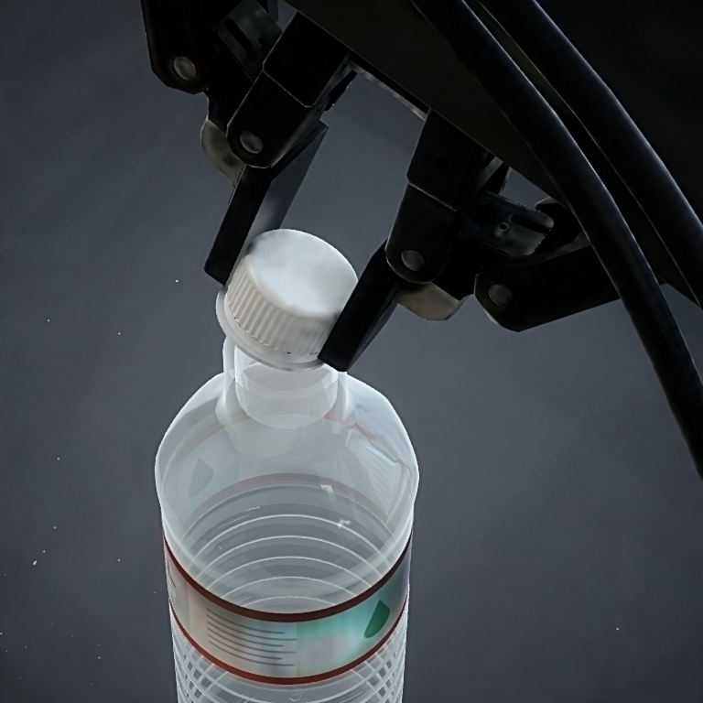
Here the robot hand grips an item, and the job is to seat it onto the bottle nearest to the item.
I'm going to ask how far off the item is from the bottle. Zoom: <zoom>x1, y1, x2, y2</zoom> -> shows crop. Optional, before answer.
<zoom>170, 200, 400, 430</zoom>
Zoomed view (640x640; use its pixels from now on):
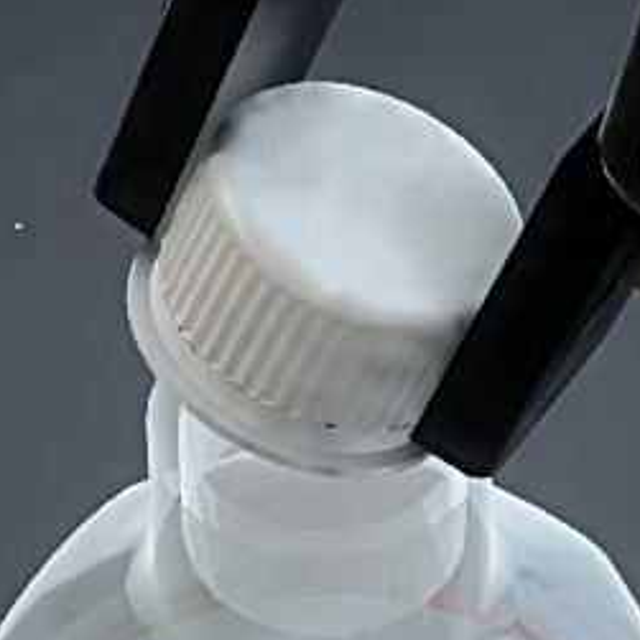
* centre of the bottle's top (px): [324, 416]
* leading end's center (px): [294, 345]
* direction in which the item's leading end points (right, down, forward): [-0.38, 0.66, 0.65]
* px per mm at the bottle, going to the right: 13.2
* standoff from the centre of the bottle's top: 6.5 mm
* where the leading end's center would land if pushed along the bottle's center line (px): [295, 398]
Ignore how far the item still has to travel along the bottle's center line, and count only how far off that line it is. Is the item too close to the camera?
No.
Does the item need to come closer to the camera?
Yes.
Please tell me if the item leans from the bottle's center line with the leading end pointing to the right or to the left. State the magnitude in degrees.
left, 21 degrees
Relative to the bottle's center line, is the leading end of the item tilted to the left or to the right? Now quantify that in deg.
left, 21 degrees
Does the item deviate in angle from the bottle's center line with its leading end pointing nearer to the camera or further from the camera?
nearer
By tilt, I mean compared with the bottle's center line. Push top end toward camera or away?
toward
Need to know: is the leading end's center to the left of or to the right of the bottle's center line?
left
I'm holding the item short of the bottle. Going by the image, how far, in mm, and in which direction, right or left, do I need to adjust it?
2.2 mm, right
